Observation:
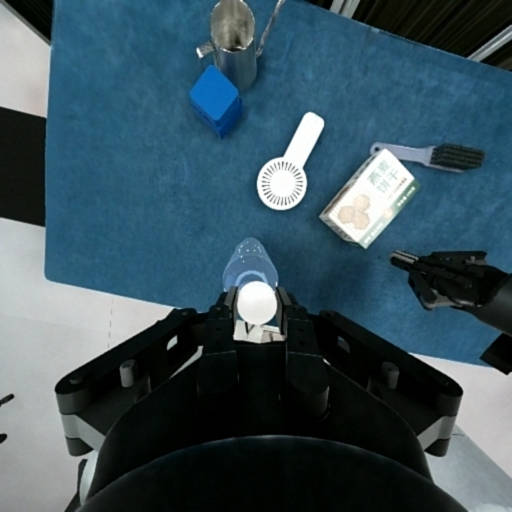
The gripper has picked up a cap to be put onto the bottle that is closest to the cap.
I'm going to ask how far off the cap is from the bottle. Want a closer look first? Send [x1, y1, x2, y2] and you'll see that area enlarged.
[200, 230, 300, 330]
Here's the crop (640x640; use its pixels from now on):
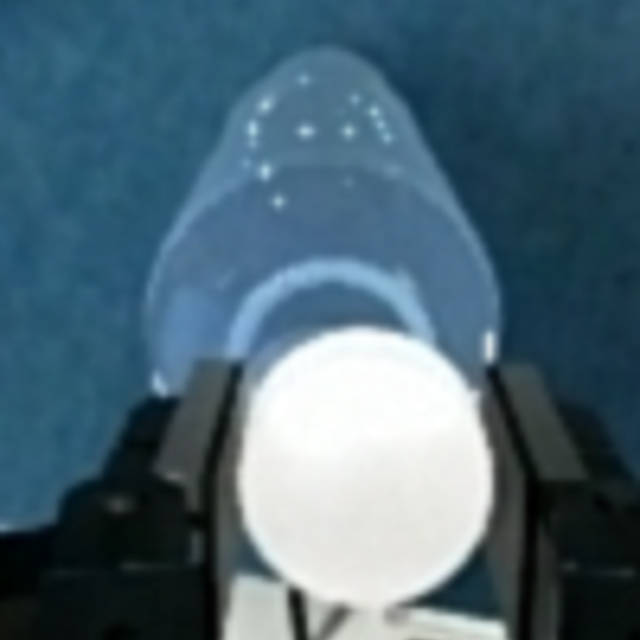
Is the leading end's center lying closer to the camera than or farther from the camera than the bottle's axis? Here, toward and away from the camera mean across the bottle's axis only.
farther
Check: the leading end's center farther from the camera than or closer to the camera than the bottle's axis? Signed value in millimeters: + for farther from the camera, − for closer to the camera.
4.4
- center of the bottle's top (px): [332, 364]
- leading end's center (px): [363, 446]
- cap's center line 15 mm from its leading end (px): [366, 487]
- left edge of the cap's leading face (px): [243, 453]
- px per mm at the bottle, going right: 6.7
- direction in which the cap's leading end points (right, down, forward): [-0.02, -0.09, 1.00]
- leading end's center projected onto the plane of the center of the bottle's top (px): [358, 391]
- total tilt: 6°
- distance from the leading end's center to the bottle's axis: 5.8 mm
